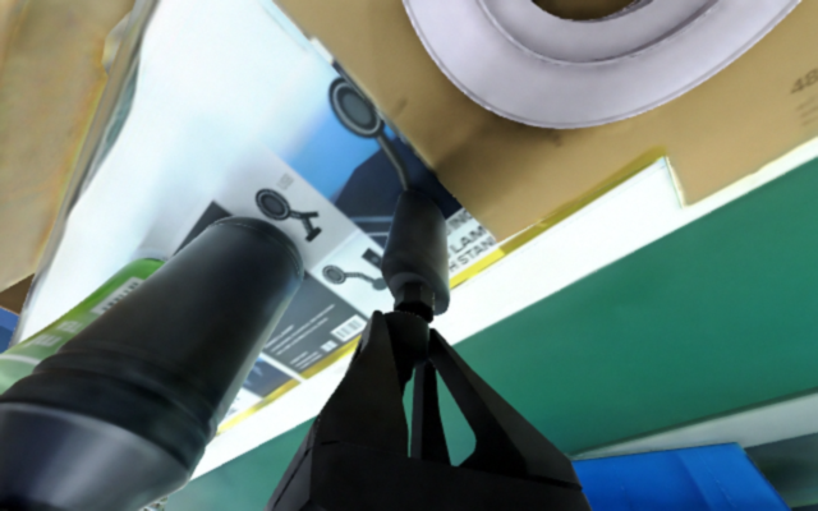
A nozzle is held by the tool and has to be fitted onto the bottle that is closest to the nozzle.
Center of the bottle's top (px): x=413, y=314
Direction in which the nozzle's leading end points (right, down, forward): [0.10, -0.75, 0.65]
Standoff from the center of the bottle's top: 8.4 mm
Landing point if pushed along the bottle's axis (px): x=403, y=312
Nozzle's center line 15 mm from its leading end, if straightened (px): x=398, y=351
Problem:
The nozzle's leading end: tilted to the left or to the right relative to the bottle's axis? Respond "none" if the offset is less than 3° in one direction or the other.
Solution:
none
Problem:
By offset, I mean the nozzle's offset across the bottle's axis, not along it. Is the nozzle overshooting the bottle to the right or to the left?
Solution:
left
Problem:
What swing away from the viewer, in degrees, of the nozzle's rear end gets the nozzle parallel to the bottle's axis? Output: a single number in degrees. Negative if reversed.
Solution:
-14
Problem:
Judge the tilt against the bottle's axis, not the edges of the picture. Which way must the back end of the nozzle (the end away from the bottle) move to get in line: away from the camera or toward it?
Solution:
Toward it
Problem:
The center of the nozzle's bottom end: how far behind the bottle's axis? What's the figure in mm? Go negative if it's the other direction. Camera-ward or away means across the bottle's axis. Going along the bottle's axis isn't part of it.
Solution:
-0.8
